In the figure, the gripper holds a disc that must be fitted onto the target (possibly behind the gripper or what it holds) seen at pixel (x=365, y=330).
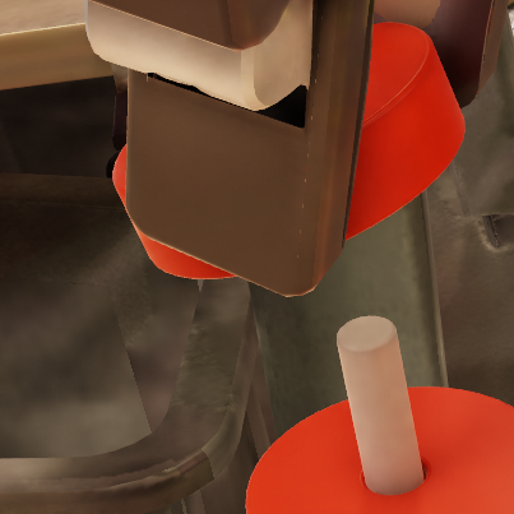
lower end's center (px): (304, 187)
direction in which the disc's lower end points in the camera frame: [0.42, 0.84, 0.35]
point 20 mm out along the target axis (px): (335, 179)
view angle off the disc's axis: 68 deg
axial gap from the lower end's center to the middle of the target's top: 20.6 mm
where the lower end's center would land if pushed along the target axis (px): (337, 343)

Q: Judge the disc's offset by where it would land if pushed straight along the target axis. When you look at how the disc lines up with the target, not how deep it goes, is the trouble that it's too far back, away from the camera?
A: No

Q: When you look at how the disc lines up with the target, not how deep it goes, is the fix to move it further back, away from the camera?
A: Yes

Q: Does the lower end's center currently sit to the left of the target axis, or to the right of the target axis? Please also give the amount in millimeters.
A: left, 3.4 mm

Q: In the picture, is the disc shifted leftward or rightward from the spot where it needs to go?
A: It's shifted leftward.

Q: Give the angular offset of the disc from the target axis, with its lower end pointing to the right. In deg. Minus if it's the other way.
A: 12

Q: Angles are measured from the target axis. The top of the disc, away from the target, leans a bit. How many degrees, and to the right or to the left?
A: 12° to the left

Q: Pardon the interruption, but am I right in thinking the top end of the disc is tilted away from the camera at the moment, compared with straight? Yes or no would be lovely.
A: Yes

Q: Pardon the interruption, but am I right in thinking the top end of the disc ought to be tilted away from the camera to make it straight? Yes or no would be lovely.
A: No
